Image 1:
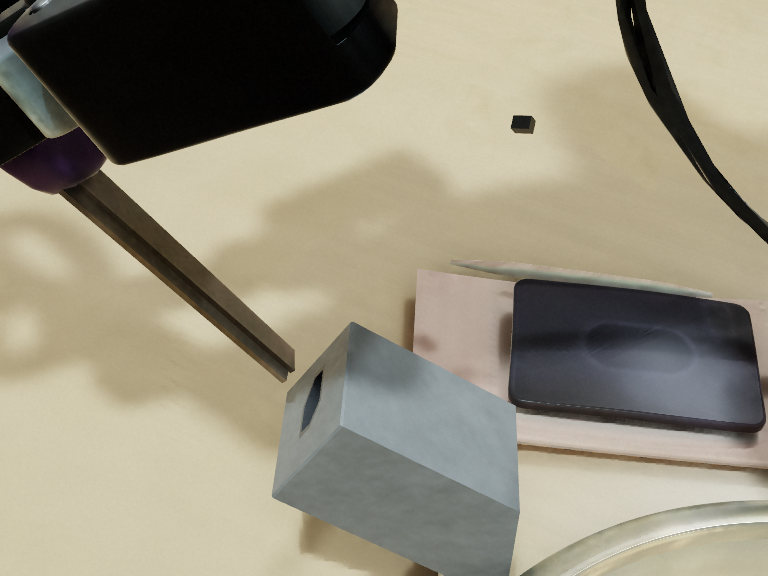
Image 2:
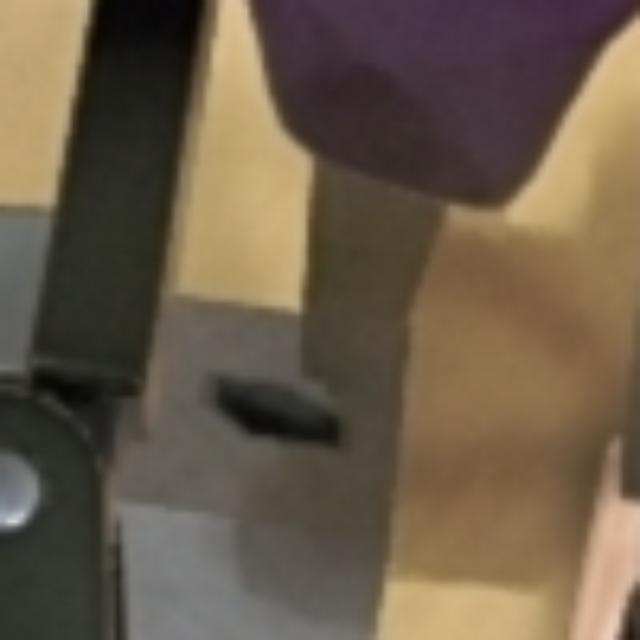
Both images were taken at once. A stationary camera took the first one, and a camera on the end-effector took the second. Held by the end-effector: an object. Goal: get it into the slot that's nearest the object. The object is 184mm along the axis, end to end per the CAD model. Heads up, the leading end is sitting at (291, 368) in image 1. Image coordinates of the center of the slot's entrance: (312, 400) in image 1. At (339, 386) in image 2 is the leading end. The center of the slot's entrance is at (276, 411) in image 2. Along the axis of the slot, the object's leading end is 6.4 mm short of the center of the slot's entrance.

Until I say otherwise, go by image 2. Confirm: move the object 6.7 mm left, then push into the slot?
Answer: No. Tilt the object's tail end 17° to the far side, pivoting on its leading end. Then make that move, and push it straight in.
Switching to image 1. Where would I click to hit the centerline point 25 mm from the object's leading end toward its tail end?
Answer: (216, 303)
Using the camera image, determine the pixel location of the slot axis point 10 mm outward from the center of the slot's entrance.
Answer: (274, 382)
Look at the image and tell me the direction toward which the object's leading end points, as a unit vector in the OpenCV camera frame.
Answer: [0.63, 0.62, 0.47]
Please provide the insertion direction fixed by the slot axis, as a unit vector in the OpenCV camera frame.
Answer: [0.83, 0.44, 0.33]
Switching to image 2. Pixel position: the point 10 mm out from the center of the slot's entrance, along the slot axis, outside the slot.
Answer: (280, 360)
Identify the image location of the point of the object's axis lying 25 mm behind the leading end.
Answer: (352, 310)
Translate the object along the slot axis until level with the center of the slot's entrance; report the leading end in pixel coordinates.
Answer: (336, 418)
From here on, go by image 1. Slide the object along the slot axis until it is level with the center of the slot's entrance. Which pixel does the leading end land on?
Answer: (314, 380)
